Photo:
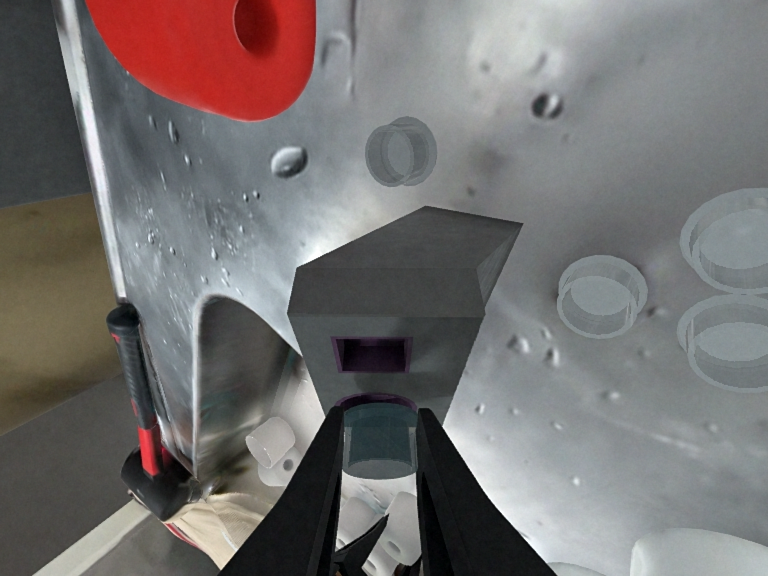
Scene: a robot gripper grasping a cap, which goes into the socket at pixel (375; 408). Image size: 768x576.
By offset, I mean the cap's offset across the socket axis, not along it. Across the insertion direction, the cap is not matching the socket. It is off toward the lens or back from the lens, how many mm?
Toward the lens, 16 mm.

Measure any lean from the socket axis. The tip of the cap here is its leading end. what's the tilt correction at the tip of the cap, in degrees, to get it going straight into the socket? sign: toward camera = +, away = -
+2.9°

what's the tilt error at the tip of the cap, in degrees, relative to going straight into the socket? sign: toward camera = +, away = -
-2.9°

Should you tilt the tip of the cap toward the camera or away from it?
toward

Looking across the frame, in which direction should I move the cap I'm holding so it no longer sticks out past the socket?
To the left.

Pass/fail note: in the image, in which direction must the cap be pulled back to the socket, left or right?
Left

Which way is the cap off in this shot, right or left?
It's off to the right.
